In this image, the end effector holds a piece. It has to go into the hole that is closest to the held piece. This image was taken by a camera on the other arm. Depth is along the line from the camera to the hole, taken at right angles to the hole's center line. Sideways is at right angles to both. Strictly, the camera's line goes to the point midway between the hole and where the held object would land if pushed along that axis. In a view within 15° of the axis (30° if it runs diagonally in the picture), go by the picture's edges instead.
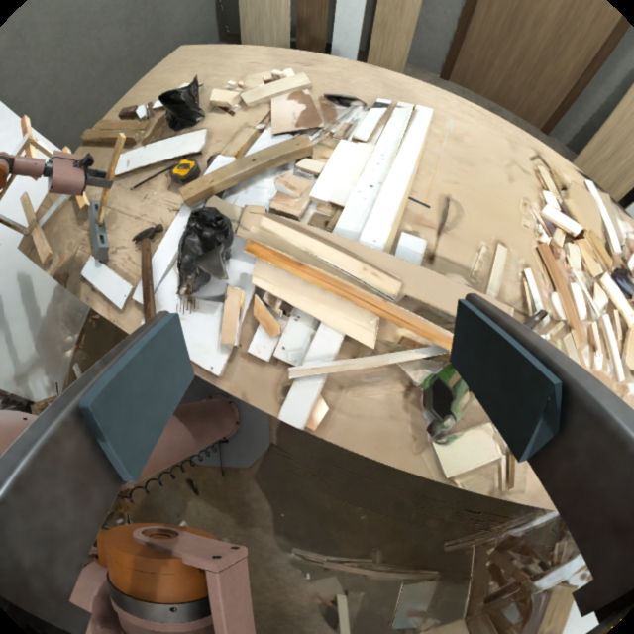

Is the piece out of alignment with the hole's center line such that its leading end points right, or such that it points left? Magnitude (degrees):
Right, 8°
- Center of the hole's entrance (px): [99, 222]
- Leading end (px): [99, 221]
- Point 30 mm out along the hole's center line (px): [102, 214]
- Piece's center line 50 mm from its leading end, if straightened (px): [104, 208]
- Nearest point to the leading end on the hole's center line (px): [99, 221]
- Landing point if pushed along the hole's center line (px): [98, 222]
